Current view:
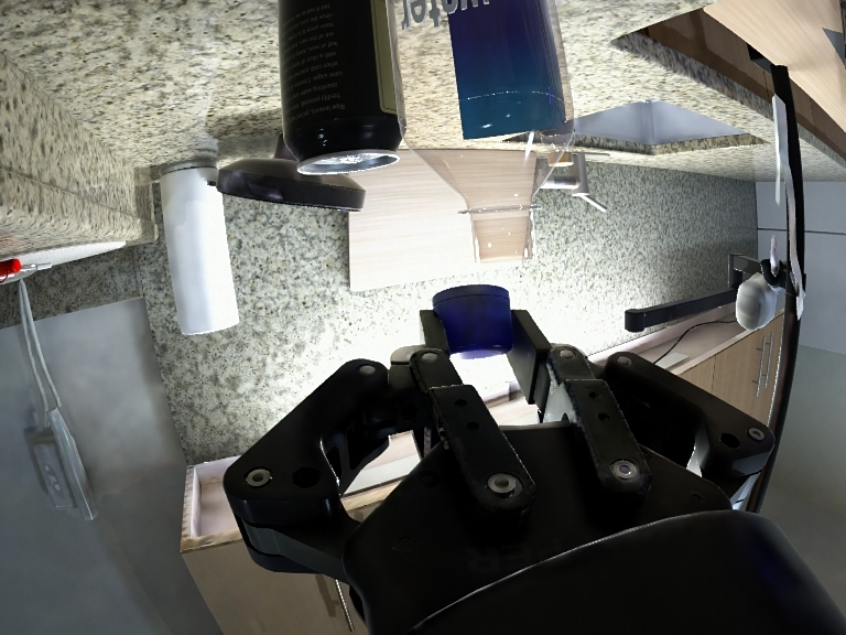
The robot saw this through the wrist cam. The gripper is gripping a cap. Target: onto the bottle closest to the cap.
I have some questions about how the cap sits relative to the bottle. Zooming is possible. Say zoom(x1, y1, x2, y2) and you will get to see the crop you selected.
zoom(340, 210, 580, 450)
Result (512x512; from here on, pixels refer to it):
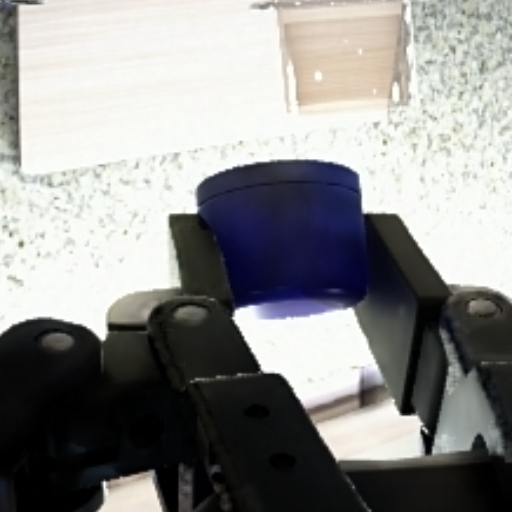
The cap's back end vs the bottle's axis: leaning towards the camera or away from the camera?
Towards
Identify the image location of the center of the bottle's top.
(349, 106)
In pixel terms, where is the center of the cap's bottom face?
(277, 185)
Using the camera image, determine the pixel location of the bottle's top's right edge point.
(418, 101)
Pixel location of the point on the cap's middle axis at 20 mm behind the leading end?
(286, 291)
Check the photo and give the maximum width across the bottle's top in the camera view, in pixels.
139 px
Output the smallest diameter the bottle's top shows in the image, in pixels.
13 px
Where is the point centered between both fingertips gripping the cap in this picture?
(277, 259)
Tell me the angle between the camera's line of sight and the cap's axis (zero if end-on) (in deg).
73°
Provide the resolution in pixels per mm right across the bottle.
5.5
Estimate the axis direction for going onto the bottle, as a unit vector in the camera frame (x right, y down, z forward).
[-0.10, -0.97, -0.21]
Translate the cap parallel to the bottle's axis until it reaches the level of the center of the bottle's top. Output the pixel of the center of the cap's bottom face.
(271, 112)
